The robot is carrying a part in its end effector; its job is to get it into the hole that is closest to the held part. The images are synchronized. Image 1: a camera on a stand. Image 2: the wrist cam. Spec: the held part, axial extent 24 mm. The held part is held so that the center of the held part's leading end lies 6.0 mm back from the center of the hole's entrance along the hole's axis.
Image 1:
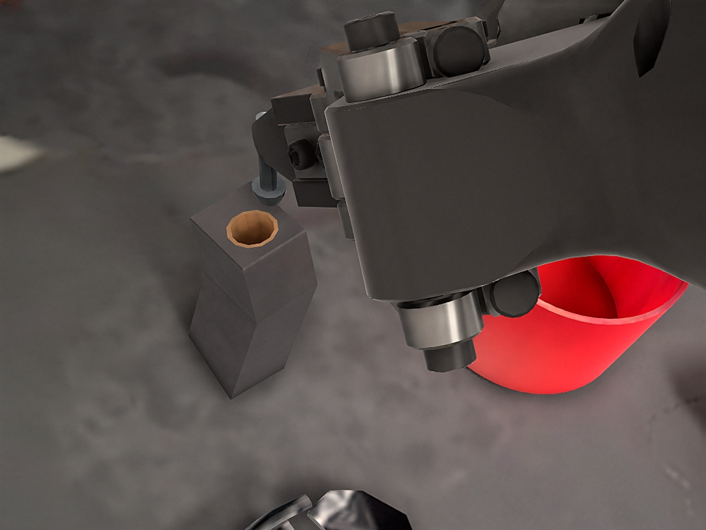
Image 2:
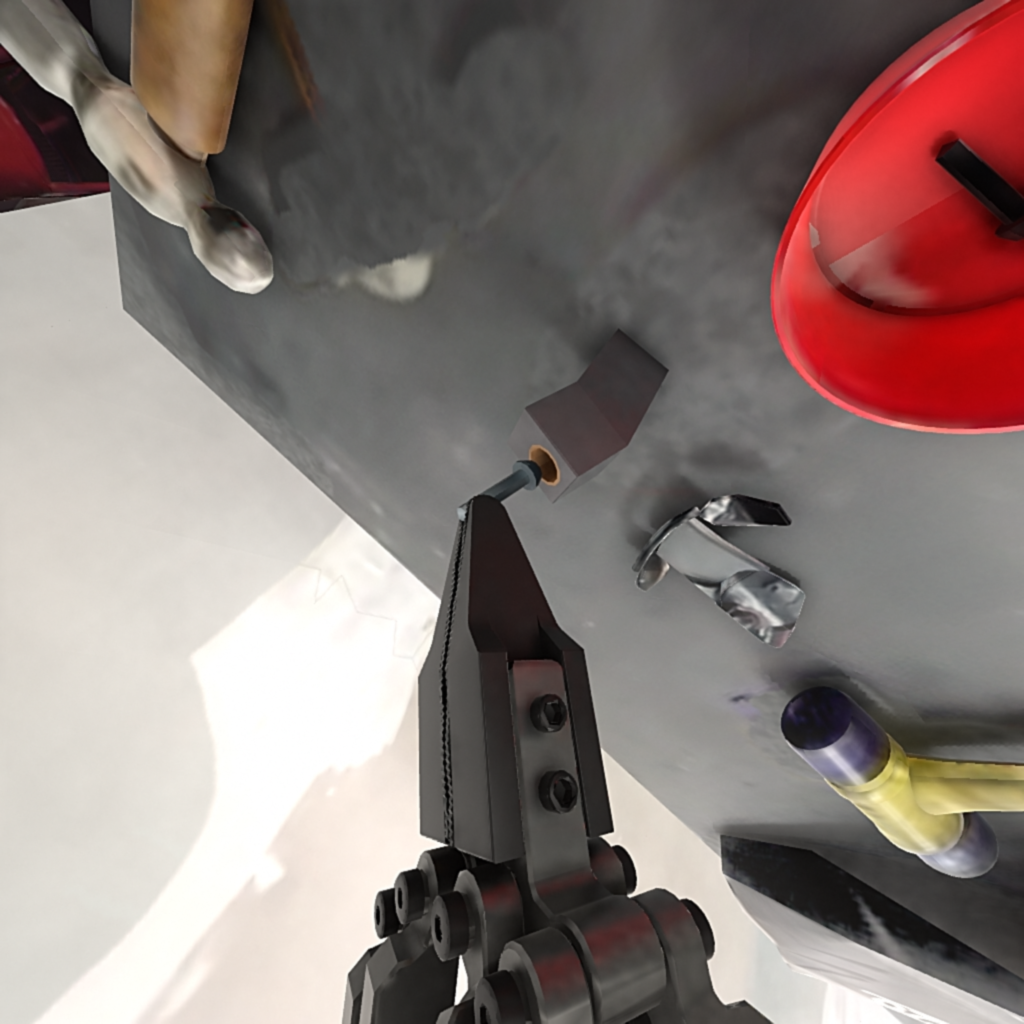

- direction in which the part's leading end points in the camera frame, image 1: [0.00, 0.69, 0.73]
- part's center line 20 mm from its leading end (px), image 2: (471, 510)
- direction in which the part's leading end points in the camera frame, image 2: [0.69, -0.48, 0.54]
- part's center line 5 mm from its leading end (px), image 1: (268, 181)
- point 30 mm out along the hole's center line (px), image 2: (444, 523)
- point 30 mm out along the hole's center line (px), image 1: (225, 124)
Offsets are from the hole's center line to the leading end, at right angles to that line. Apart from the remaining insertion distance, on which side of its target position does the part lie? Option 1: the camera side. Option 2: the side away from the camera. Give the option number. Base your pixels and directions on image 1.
2
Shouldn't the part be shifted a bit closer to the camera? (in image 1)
Yes
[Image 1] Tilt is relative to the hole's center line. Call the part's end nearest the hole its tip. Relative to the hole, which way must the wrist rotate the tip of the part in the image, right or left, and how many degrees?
Right, 7 degrees
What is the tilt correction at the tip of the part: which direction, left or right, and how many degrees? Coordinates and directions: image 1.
Right, 7°
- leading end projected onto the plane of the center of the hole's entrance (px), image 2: (553, 458)
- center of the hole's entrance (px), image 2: (543, 465)
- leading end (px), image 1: (269, 199)
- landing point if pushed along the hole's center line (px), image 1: (274, 218)
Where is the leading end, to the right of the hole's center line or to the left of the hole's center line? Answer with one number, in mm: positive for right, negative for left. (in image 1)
5.1
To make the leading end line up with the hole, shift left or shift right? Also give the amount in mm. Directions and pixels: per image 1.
left, 5.1 mm
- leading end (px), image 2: (535, 469)
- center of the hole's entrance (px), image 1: (252, 228)
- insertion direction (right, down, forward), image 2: [0.77, -0.47, 0.43]
